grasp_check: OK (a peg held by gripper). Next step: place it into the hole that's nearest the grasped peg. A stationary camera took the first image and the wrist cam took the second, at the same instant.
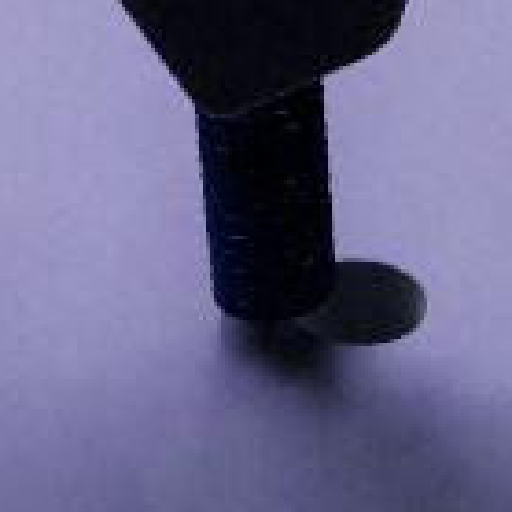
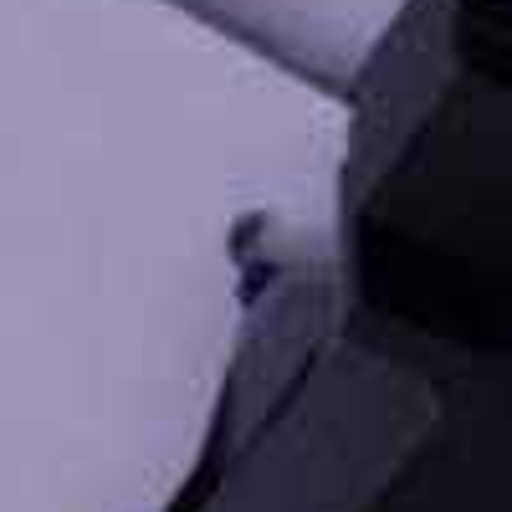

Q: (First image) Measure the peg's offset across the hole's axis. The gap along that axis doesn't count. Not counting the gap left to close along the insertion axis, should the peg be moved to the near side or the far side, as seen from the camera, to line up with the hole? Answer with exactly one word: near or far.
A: far
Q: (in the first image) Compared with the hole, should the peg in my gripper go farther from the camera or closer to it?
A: It should go farther from the camera.
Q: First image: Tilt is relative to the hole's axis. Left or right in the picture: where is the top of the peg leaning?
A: Left
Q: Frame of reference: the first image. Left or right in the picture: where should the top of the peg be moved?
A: Right
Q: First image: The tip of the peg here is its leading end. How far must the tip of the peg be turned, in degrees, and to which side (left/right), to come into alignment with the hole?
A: 4 degrees, left
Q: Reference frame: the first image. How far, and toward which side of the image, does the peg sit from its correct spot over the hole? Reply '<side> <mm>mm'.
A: left 5.4mm
